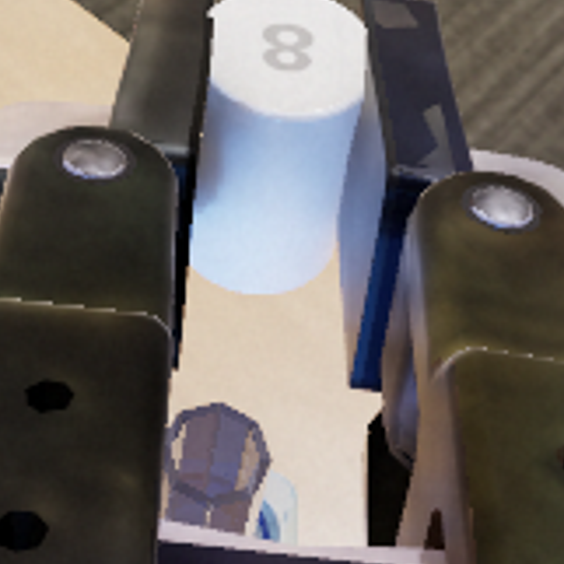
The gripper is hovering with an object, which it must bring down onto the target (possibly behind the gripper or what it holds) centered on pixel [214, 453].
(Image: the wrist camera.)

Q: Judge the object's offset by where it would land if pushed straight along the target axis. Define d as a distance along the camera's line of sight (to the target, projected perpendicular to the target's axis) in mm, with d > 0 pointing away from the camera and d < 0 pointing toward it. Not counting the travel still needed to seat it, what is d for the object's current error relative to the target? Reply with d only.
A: 9
